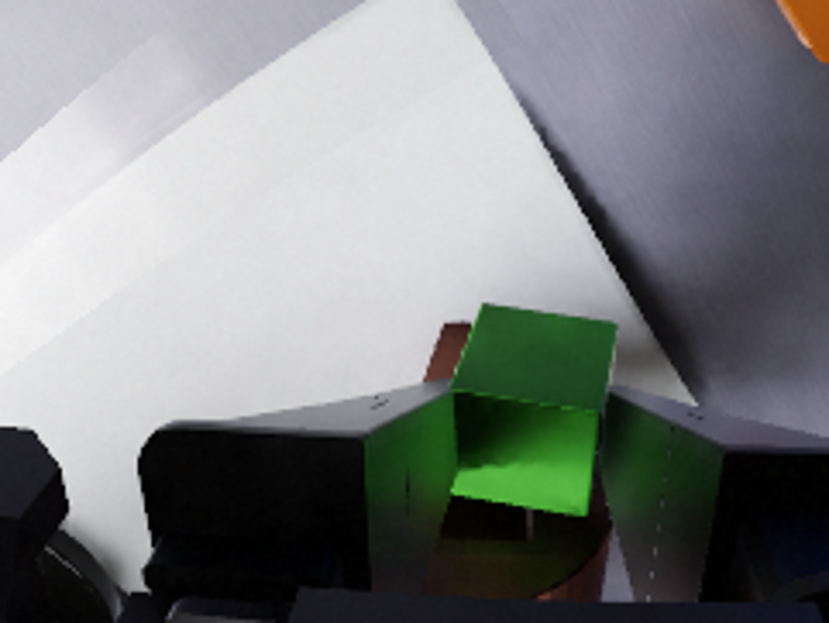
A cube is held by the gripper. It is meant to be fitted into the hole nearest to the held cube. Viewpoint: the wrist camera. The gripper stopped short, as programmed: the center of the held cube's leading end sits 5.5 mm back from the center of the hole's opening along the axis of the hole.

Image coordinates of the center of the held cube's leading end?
(530, 458)
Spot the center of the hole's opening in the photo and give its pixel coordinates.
(458, 485)
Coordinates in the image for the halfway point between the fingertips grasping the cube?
(536, 399)
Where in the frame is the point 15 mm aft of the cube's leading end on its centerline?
(534, 402)
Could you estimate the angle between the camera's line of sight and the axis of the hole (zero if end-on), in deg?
45
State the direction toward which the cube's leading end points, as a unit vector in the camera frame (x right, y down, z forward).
[-0.05, 0.77, 0.63]
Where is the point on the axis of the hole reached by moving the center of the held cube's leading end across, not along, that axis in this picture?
(458, 465)
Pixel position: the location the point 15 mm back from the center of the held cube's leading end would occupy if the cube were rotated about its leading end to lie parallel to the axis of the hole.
(534, 400)
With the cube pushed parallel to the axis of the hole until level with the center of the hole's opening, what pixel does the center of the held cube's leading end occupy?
(529, 477)
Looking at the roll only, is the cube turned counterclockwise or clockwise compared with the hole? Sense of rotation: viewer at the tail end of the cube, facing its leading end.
clockwise
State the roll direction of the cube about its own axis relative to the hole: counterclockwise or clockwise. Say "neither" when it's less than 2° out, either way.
clockwise
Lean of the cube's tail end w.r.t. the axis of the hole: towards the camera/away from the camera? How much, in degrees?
2° towards
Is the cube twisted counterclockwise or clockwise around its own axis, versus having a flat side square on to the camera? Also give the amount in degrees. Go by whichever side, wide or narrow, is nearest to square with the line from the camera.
8° clockwise
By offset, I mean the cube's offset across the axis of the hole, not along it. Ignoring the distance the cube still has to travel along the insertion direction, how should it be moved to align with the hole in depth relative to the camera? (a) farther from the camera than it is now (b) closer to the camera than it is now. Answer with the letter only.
b
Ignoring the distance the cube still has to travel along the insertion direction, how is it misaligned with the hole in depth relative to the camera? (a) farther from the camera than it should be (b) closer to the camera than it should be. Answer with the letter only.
a
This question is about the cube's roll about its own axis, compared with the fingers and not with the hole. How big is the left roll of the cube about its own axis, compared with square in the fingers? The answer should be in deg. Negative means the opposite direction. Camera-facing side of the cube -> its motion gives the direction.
10
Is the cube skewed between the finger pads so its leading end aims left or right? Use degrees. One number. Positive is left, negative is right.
0
